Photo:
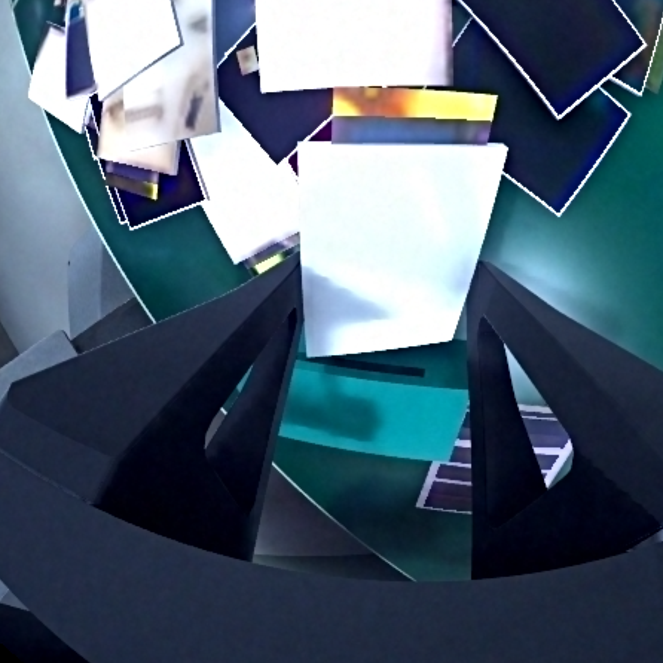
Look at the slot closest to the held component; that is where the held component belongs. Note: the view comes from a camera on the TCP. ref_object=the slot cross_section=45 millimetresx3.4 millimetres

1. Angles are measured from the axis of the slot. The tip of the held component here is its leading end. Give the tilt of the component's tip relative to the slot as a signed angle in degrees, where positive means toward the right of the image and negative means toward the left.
-7°

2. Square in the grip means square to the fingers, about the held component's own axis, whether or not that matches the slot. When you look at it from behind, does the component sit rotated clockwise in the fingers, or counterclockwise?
counterclockwise

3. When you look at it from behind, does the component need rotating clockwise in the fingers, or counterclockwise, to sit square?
clockwise

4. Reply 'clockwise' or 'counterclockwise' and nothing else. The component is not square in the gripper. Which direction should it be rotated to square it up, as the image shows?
clockwise

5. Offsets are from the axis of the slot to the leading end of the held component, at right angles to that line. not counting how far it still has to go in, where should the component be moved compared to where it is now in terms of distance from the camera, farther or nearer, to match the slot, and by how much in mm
farther, 2 mm

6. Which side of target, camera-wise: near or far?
Near.

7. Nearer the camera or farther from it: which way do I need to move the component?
Farther from it.

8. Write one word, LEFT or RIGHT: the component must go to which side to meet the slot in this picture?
LEFT

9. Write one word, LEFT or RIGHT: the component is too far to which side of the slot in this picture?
RIGHT

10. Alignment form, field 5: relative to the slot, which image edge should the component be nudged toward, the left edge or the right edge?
Left edge

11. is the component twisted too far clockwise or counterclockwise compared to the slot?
counterclockwise
